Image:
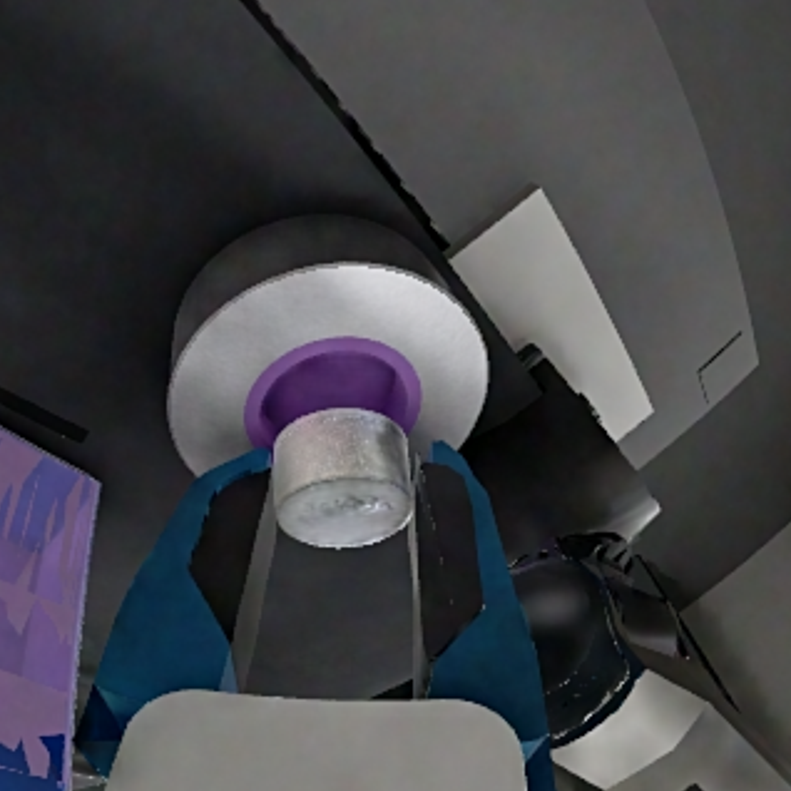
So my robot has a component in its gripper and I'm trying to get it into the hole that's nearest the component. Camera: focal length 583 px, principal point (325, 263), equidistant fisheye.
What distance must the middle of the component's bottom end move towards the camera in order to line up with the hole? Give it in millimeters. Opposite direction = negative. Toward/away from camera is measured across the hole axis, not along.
9.2

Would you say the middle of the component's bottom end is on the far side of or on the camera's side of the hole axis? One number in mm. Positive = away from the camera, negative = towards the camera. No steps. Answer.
9.2

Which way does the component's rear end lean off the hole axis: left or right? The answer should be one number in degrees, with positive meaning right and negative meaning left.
-9

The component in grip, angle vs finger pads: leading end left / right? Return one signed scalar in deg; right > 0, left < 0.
-3

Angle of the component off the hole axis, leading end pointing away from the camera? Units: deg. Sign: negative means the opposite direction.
-7

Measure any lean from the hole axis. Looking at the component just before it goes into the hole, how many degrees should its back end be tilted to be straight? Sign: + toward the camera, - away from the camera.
+7°

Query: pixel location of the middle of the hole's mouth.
(334, 413)

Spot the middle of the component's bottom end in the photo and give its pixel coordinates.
(340, 451)

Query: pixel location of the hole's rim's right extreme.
(407, 392)

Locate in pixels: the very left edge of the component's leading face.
(275, 460)

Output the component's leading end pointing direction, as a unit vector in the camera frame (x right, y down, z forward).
[-0.04, -0.56, 0.83]

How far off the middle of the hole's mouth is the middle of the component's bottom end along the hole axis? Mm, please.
7.6 mm

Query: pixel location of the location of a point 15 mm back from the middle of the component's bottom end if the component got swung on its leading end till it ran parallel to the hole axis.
(350, 486)

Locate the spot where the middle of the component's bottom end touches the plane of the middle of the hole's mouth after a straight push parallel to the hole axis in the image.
(335, 435)
